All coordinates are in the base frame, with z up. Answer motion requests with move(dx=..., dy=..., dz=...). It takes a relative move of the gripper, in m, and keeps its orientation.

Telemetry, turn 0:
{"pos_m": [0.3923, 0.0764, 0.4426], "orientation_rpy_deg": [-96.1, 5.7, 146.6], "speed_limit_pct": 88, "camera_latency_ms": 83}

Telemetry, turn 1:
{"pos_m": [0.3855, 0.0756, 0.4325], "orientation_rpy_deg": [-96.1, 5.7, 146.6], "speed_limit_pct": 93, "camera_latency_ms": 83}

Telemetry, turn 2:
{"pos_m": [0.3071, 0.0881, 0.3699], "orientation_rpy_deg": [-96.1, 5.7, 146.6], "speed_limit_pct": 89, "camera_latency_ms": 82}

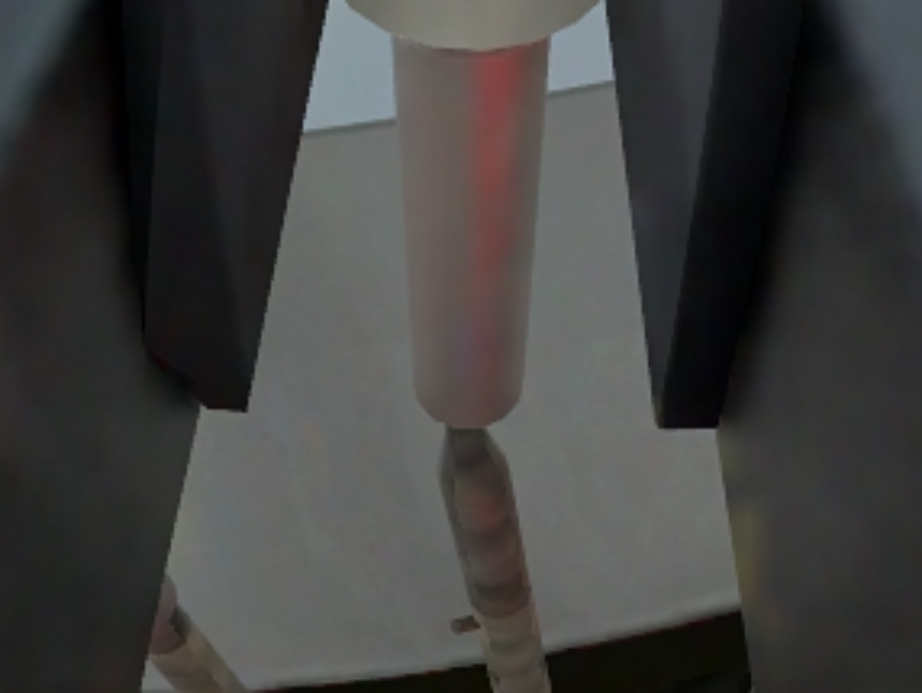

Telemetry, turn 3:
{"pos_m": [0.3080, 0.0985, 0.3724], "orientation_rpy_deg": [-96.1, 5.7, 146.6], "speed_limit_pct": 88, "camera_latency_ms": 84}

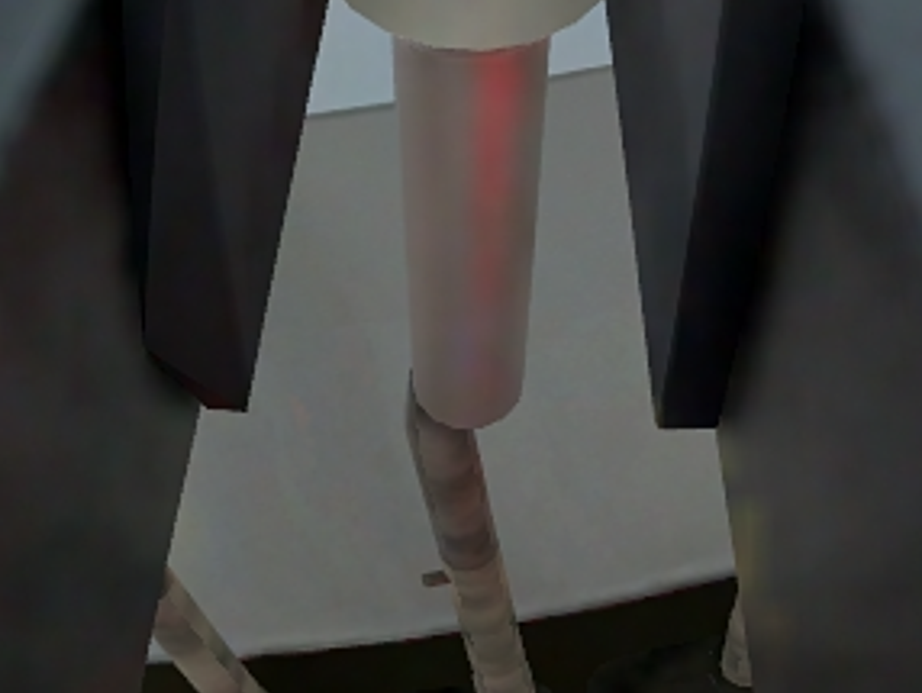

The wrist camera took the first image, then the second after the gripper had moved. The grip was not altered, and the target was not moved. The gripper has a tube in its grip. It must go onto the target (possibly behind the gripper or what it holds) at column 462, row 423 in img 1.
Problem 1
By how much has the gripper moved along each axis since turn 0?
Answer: [-0.0843, 0.0221, -0.0702]
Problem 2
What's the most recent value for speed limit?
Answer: 88%
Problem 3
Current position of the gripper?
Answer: [0.3080, 0.0985, 0.3724]
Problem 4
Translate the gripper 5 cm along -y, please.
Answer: move(dx=0.0000, dy=-0.0500, dz=0.0000)
